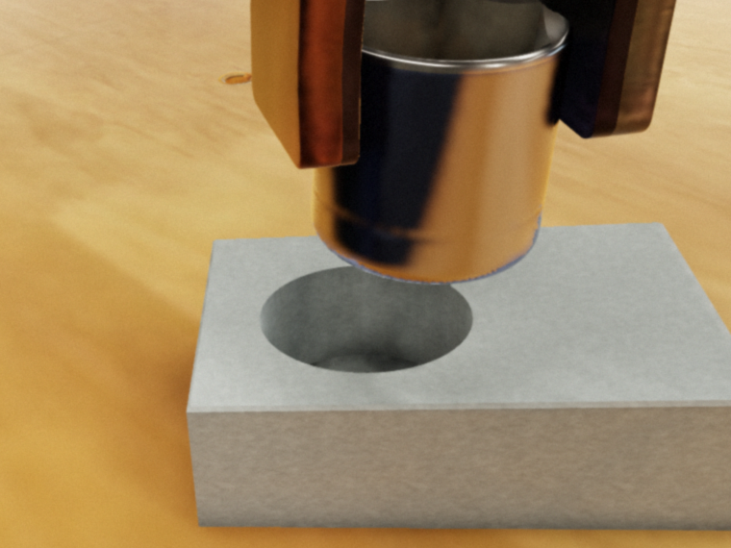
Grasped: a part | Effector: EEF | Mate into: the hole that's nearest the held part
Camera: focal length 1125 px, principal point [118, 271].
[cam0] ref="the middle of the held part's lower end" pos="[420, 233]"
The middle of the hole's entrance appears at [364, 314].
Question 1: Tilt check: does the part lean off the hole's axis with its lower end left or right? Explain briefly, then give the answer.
Lower end at [420, 233]
20 mm back along its center line: [437, 82]
If it were straight, that would be at [422, 79]
The difference has a component of 14.9 px right
At about 8.98 px/mm, that's 14.9 / 8.98 = 1.7 mm
Its top leans asin(1.7 / 20) = 5° that way, so its lower end points left
Answer: left

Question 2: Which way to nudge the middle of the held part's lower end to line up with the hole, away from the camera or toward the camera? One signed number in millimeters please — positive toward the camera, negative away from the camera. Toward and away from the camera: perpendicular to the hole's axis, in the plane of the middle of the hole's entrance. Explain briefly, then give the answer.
Lower end at [420, 233], hole at [364, 314]
Gap along the axis ≈ 20.2 mm
Pushed straight in, it lands at [419, 368]
Its miss has a component of 53.4 px toward the camera
Scale that way ≈ 3.85 px/mm
Offset = 53.4 / 3.85 = 13.9 mm
Answer: -13.9

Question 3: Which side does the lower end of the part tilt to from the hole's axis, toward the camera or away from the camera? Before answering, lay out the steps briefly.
Lower end at [420, 233]
20 mm back along its center line: [437, 82]
If it were straight, that would be at [422, 79]
The difference has a component of 3.2 px toward the camera
At about 2.93 px/mm, that's 3.2 / 2.93 = 1.1 mm
Its top leans asin(1.1 / 20) = 3° that way, so its lower end points away from the camera
Answer: away

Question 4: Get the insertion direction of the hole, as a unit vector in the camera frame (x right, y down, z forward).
[0.12, 0.88, 0.47]

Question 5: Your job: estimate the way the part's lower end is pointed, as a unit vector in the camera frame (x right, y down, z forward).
[0.05, 0.85, 0.53]

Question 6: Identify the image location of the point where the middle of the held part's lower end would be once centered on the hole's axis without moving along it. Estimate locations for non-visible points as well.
[361, 187]
